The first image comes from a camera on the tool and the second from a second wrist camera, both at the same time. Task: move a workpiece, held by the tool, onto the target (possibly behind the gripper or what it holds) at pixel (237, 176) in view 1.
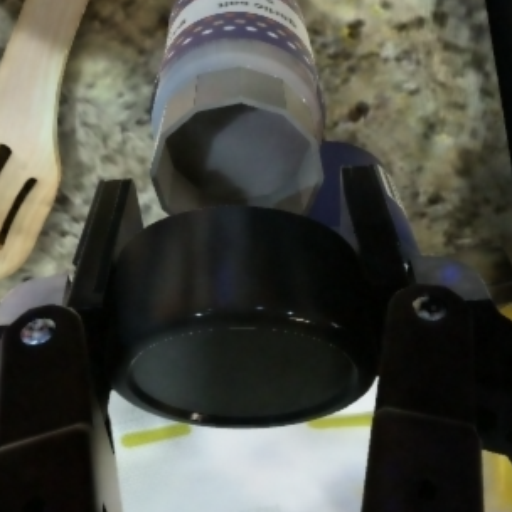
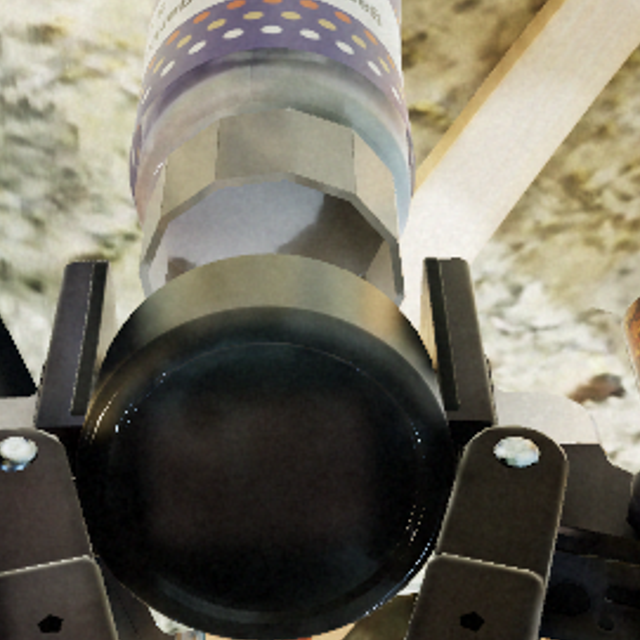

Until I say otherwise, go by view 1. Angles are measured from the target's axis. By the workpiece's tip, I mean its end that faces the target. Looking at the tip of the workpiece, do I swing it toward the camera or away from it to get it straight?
Away
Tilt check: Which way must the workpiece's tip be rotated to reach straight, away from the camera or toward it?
The tip must be rotated 17° away from the camera.
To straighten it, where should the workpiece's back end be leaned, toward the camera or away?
It should be leaned toward the camera.
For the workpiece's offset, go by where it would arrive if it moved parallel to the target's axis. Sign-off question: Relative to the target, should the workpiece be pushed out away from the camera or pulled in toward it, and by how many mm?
In toward the camera, 2 mm
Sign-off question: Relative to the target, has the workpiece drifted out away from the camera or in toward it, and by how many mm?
Out away from the camera, 2 mm
